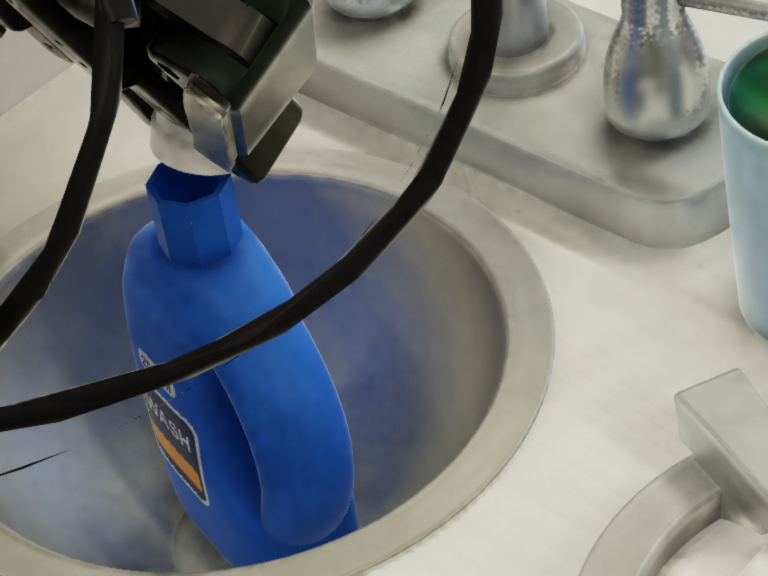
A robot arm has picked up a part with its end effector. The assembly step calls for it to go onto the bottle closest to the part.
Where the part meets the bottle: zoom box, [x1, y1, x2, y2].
[90, 0, 330, 240]
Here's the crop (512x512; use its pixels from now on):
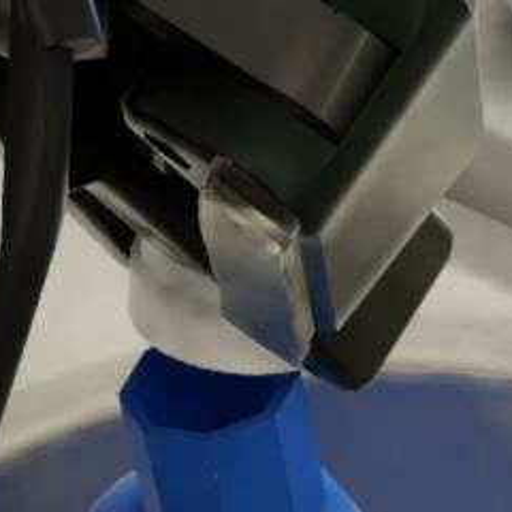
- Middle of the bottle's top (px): [209, 382]
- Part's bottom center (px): [241, 314]
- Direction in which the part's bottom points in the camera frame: [-0.11, 0.82, 0.56]
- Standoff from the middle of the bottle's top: 3.9 mm
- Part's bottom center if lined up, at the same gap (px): [202, 355]
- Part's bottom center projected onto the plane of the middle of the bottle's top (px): [248, 341]

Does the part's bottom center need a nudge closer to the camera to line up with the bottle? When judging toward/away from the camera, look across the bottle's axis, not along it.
Yes

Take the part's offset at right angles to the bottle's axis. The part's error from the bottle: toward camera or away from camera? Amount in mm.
Away from camera, 5.5 mm.

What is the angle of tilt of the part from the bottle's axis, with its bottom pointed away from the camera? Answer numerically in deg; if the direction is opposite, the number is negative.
-5

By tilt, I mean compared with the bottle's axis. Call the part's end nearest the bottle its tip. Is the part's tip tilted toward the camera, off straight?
Yes.

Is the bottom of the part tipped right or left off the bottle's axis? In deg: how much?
Left, 15°

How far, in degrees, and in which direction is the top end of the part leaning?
15° to the right
